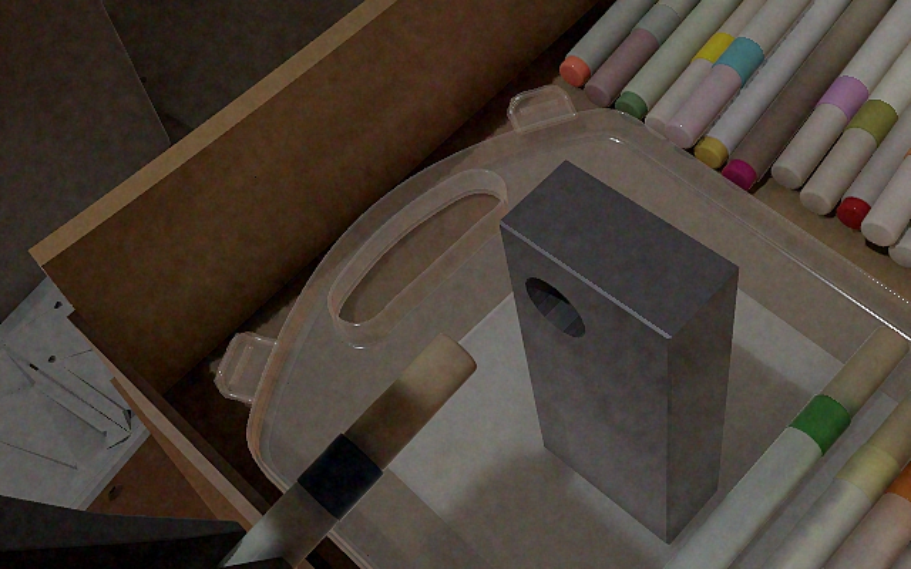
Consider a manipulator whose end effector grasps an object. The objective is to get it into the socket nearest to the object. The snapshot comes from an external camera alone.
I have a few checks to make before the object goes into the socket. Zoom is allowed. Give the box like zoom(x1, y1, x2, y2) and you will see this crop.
zoom(270, 90, 630, 450)
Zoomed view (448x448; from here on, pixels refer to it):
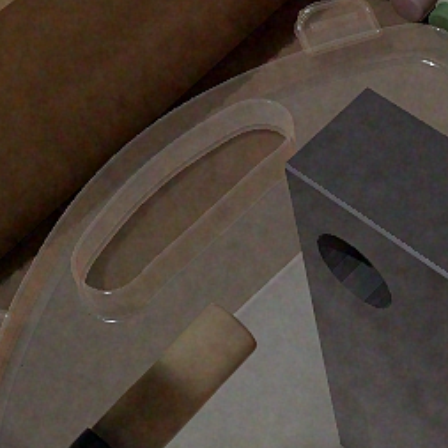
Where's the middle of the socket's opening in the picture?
(353, 271)
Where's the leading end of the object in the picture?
(236, 323)
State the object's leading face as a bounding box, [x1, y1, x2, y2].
[212, 300, 260, 345]
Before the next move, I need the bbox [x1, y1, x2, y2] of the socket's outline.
[316, 234, 392, 308]
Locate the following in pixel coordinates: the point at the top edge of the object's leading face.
(212, 300)
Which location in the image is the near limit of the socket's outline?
(367, 259)
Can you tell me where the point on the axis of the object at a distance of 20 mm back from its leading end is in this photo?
(144, 420)
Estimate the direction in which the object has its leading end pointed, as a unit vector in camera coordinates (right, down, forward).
[0.68, -0.71, 0.20]
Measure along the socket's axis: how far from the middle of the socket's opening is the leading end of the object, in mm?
18.3 mm
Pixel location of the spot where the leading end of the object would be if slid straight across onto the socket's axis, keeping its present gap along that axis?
(271, 352)
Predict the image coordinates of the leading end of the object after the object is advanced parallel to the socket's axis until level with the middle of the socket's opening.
(318, 244)
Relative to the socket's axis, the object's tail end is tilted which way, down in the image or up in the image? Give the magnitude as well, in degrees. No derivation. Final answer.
down, 3°
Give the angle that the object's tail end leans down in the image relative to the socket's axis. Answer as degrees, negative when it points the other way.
3
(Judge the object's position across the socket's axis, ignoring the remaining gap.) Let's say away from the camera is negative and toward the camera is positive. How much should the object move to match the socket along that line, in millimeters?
+2.7 mm
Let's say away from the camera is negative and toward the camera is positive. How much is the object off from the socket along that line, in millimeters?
-2.7 mm
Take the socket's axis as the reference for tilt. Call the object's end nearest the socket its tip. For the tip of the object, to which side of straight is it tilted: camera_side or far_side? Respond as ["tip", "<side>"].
["tip", "camera_side"]
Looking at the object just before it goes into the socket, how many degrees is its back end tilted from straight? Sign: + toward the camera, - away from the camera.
-7°
